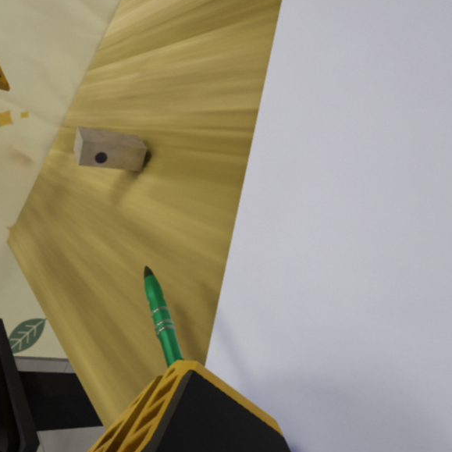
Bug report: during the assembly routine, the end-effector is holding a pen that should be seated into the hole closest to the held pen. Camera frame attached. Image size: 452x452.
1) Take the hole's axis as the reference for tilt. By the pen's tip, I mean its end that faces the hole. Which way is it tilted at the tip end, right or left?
right

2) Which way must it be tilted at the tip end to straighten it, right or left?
left

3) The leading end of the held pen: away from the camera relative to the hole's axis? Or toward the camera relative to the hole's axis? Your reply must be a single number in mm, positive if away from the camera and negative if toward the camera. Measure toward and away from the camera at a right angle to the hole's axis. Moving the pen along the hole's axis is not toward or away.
+4.9

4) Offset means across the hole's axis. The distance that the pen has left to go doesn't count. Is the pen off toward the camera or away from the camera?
away from the camera

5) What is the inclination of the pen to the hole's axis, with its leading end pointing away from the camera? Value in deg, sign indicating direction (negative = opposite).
0

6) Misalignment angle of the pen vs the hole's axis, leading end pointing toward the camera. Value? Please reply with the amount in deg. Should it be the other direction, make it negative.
0

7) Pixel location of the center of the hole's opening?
(101, 157)

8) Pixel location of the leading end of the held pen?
(146, 266)

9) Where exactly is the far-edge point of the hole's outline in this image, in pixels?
(103, 163)

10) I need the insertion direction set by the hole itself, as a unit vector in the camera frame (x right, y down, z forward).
[-0.36, -0.54, 0.76]

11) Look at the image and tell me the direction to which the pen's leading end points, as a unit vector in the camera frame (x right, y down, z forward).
[-0.29, -0.57, 0.77]

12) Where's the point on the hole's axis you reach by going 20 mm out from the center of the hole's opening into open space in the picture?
(106, 169)

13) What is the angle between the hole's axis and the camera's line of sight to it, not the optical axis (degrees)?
29

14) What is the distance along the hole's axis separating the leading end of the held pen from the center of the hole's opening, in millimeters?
122.7

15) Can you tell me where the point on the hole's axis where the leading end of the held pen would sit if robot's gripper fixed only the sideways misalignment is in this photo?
(144, 260)

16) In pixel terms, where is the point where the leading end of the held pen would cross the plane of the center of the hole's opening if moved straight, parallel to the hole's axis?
(102, 163)
